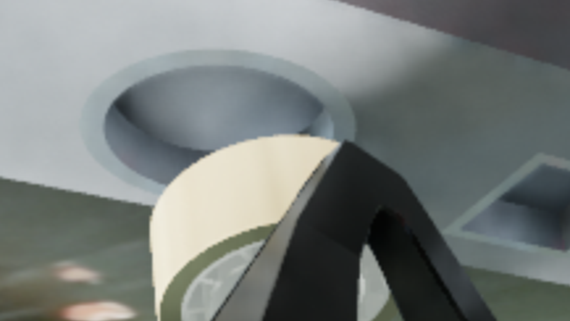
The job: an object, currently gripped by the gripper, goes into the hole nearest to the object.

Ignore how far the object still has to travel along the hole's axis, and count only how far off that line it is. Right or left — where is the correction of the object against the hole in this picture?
Left
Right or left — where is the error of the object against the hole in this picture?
Right
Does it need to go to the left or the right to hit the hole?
left
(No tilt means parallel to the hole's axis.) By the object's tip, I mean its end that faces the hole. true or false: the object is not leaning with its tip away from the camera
false
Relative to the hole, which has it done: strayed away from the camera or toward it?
toward
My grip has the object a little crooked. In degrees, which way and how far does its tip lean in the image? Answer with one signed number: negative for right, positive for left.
8°
